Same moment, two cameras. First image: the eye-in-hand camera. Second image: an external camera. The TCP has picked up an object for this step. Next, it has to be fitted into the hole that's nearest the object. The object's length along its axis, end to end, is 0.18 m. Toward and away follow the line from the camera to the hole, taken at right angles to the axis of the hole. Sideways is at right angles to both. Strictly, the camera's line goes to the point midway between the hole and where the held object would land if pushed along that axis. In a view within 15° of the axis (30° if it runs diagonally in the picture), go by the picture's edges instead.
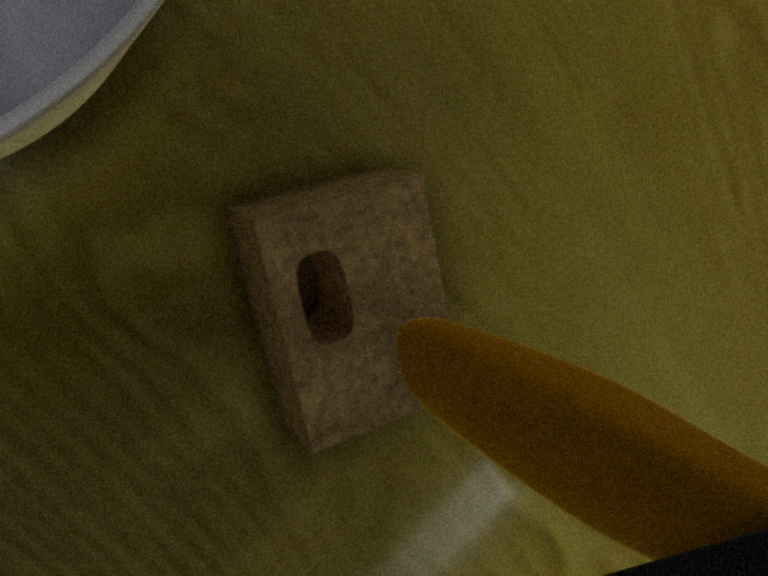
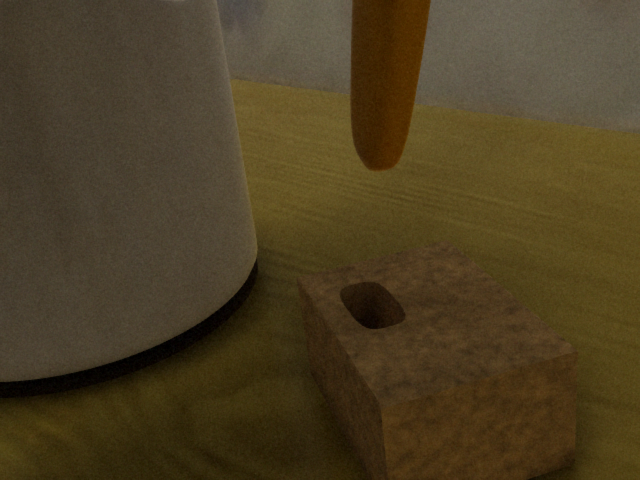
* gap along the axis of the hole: 35.2 mm
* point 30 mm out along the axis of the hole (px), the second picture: (359, 186)
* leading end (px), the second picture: (374, 166)
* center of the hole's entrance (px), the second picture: (371, 304)
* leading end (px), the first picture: (404, 349)
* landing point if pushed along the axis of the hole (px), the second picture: (387, 308)
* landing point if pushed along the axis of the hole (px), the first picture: (339, 309)
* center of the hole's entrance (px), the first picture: (325, 298)
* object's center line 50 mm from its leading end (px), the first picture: (618, 464)
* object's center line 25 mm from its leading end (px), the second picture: (385, 49)
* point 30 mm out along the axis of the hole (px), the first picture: (377, 329)
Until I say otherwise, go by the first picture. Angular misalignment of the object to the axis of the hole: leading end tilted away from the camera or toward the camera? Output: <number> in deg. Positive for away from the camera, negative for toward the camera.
-10
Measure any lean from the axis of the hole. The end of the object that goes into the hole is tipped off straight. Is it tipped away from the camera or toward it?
toward
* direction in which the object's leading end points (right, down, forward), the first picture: [-0.55, -0.24, 0.80]
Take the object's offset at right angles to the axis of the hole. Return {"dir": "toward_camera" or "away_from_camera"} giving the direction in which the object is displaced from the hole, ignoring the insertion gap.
{"dir": "away_from_camera"}
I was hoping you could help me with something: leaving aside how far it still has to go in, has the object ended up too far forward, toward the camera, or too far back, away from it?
back
